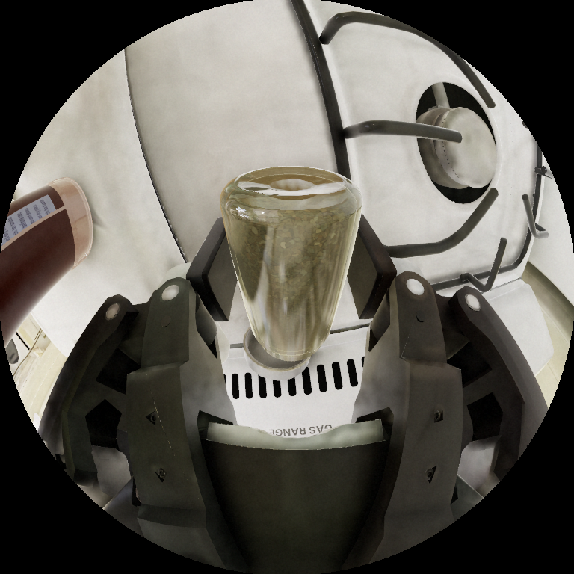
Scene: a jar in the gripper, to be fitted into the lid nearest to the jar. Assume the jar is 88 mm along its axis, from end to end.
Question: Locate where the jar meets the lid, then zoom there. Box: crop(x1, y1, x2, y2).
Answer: crop(150, 40, 470, 360)
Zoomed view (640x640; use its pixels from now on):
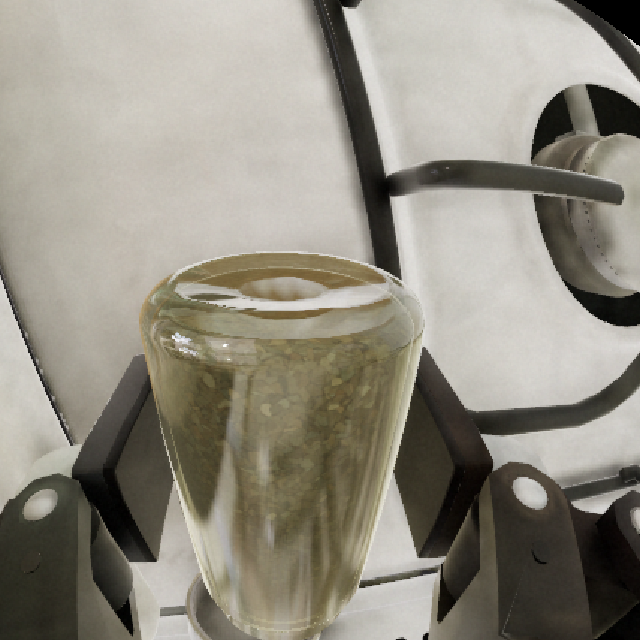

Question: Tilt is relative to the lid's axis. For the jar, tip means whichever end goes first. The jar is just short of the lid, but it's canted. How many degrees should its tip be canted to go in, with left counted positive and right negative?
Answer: +6°

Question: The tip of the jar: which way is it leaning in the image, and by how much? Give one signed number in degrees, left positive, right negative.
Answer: -6°

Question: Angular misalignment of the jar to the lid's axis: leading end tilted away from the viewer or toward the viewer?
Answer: away
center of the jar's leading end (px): (282, 581)
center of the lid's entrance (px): (257, 601)
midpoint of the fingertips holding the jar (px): (281, 380)
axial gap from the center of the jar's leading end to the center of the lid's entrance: 11.0 mm
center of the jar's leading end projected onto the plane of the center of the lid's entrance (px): (277, 603)
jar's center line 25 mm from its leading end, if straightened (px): (294, 518)
